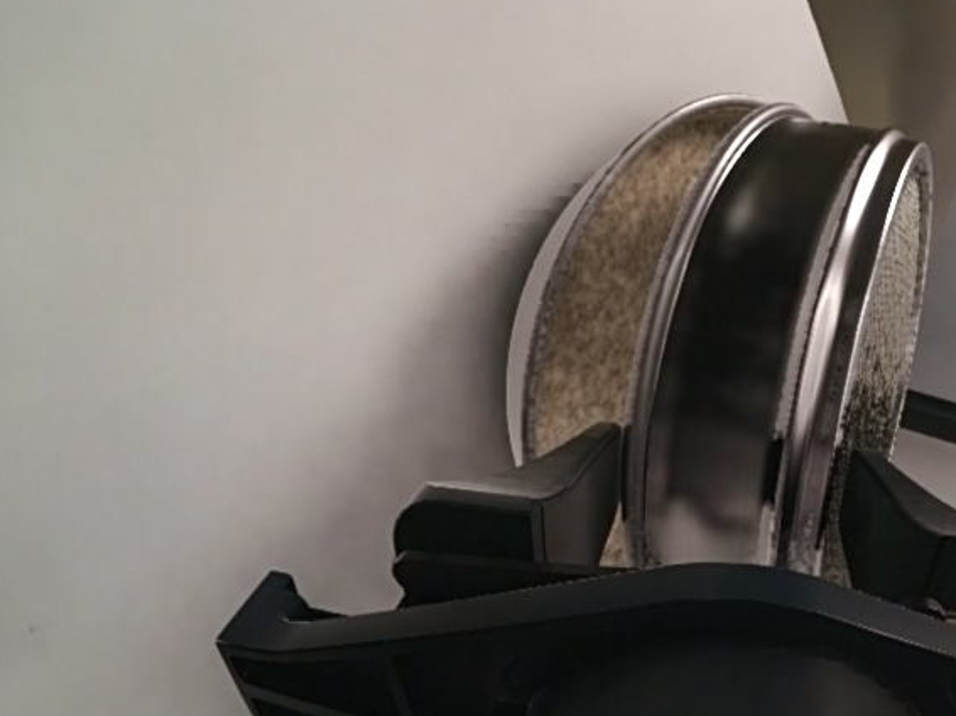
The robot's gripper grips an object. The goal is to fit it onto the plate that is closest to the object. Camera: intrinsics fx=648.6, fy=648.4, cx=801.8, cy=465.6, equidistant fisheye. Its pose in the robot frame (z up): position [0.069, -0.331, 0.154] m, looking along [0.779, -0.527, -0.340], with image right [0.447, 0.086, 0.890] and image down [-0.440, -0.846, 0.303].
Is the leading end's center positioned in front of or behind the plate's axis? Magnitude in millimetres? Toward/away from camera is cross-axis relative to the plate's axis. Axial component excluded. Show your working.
Leading end at (756, 385), plate at (726, 365)
Gap along the axis ≈ 21.0 mm
Pushed straight on, it lands at (710, 371)
Its miss has a component of 13.4 px toward the viewer
Scale that way ≈ 1.23 px/mm
Offset = 13.4 / 1.23 = 10.9 mm
Answer: 10.9 mm in front
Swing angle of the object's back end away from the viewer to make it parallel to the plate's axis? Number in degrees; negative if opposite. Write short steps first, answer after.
Leading end at (756, 385)
30 mm back along its center line: (833, 400)
If it were straight, that would be at (828, 406)
The difference has a component of 4.2 px away from the viewer
At about 0.9 px/mm, that's 4.2 / 0.9 = 4.7 mm
Its back end leans asin(4.7 / 30) = 9° that way, so its leading end points toward the viewer
Answer: -9
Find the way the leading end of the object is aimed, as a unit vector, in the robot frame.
[-0.18, 0.00, -0.98]
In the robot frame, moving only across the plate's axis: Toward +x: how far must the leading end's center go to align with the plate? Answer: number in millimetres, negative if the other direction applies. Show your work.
Move toward the bottom of the picture ≈ -4.4 mm, along [-0.46, -0.89, 0.00]
Move away from the viewer ≈ 10.9 mm, along [0.89, -0.46, 0.00]
x: -4.4 × -0.46 + 10.9 × 0.89 = 11.7 mm
Answer: +11.7
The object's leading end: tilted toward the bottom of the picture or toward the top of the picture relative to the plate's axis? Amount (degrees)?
5° down
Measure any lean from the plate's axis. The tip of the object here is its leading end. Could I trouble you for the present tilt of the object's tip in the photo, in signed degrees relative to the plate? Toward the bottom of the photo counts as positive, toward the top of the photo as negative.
+5°
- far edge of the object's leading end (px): (810, 401)
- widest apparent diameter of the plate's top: 531 px
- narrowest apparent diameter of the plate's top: 286 px
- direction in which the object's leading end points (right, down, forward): [-0.96, -0.22, 0.20]
